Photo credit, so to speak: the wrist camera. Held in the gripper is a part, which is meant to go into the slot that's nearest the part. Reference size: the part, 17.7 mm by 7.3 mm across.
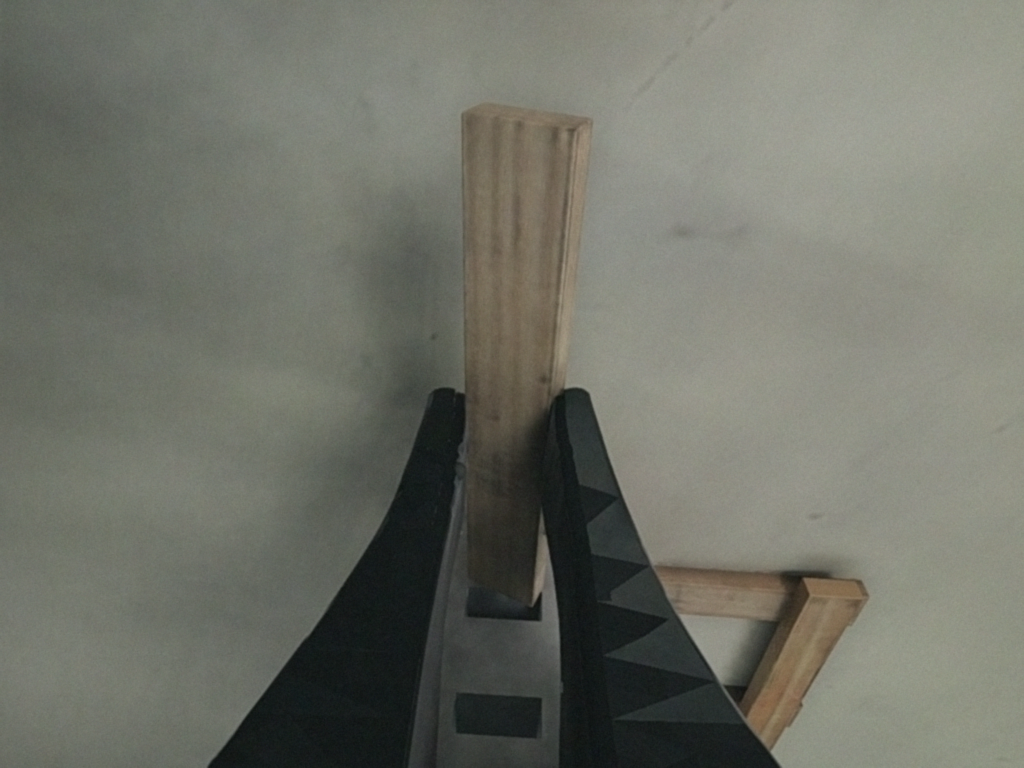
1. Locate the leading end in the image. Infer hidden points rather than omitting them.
(505, 582)
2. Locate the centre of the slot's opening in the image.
(504, 603)
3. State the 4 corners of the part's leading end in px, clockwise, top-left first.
(480, 558), (544, 585), (532, 608), (466, 579)
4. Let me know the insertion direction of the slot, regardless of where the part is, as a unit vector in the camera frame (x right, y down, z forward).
[-0.05, 0.81, 0.58]
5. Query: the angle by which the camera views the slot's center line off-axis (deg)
35
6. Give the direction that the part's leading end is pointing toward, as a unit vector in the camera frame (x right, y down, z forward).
[-0.04, 0.80, 0.60]
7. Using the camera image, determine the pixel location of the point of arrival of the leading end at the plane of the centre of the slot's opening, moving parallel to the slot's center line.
(504, 598)
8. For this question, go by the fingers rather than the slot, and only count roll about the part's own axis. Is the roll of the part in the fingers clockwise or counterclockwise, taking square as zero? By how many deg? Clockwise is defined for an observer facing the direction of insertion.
25 degrees clockwise
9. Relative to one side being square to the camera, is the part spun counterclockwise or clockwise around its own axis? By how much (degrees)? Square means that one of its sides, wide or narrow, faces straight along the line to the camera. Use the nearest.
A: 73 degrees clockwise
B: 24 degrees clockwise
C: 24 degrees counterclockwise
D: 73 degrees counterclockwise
B
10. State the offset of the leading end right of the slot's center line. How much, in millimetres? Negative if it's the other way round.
0.0
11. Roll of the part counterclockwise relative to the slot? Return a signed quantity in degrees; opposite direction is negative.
-23
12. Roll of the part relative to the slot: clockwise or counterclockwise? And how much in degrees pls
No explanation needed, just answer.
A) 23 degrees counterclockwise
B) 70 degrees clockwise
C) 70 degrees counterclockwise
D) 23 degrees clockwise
D
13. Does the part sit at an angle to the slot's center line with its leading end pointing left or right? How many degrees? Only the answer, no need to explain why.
1 degree right
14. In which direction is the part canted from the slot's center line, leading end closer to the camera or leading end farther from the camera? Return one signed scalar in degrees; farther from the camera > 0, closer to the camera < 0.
+1
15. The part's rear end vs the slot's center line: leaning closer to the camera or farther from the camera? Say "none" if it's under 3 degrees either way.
none
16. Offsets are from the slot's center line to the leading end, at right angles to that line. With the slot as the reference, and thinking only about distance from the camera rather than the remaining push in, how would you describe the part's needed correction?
Closer to the camera
